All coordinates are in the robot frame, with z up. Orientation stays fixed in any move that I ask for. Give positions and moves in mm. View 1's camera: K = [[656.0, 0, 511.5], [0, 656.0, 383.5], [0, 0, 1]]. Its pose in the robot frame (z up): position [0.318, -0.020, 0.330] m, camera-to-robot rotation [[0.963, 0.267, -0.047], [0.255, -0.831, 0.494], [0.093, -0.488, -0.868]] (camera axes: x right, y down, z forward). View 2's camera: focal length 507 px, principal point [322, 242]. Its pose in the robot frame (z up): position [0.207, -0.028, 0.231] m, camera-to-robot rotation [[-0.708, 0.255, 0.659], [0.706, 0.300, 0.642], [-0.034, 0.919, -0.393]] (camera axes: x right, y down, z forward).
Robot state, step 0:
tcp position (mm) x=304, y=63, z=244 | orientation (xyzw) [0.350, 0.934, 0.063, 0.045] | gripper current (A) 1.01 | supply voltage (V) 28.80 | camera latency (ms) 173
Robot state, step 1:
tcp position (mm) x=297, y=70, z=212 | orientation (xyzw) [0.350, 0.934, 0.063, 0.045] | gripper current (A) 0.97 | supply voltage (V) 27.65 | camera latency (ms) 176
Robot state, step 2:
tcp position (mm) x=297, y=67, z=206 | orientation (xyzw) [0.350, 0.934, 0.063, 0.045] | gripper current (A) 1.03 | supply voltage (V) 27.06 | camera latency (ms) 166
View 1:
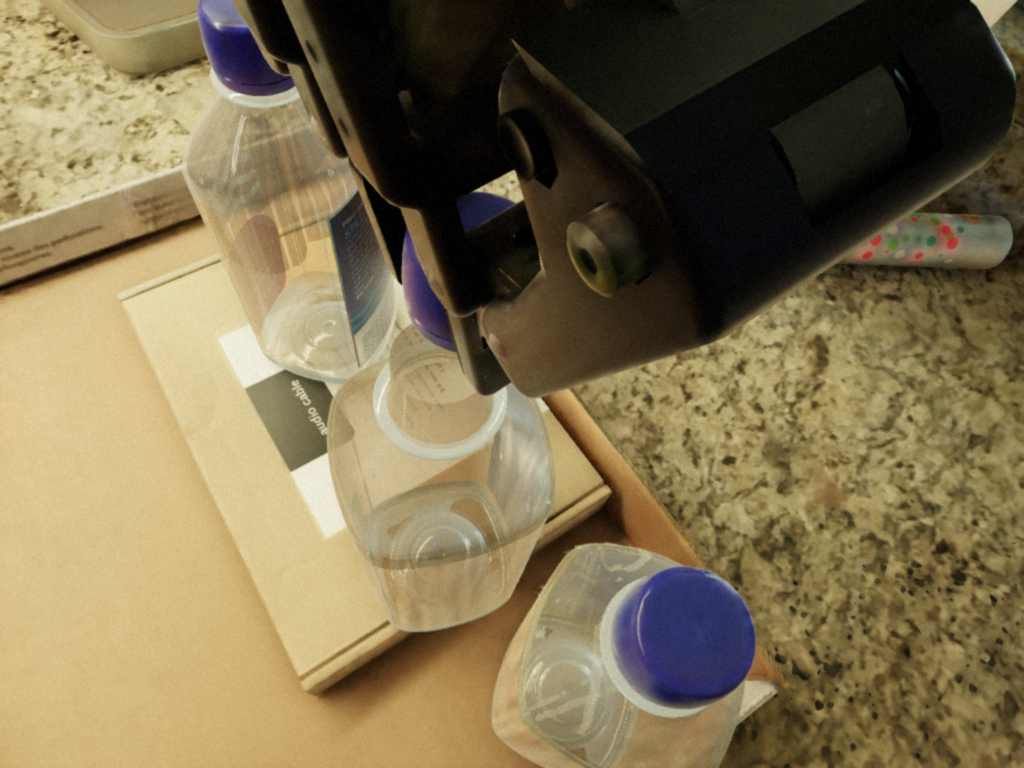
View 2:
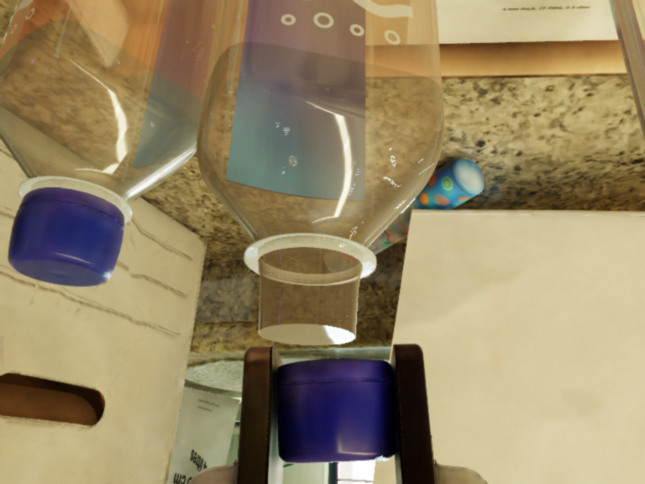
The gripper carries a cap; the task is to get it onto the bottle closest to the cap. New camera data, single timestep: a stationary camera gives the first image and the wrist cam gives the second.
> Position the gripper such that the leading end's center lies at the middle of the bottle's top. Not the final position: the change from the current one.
x=-3, y=-13, z=-5
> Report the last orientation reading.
[0.350, 0.934, 0.063, 0.045]
